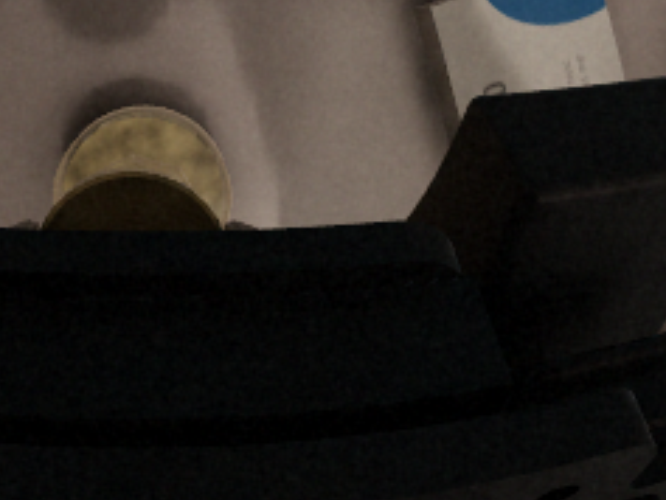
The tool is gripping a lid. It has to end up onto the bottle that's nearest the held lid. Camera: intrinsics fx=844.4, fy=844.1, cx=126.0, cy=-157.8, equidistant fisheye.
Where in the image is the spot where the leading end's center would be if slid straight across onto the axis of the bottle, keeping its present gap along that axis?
[131, 259]

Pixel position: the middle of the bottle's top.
[138, 220]

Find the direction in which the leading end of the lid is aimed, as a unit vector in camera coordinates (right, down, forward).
[-0.01, 0.29, 0.96]

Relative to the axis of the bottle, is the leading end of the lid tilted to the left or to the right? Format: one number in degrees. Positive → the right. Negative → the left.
-4

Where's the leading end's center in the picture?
[130, 257]

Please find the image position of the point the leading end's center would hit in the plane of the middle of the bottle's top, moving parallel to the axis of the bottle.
[138, 218]

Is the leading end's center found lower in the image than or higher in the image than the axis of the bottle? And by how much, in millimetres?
Higher, 0.5 mm

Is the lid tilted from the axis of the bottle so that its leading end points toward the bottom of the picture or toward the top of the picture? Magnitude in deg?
Down, 5°

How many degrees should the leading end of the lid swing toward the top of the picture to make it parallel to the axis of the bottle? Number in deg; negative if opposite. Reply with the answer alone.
5

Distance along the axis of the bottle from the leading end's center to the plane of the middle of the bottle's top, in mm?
Hard to tell from nearly end-on: roughly 27 to 48 mm. A side view would settle it.
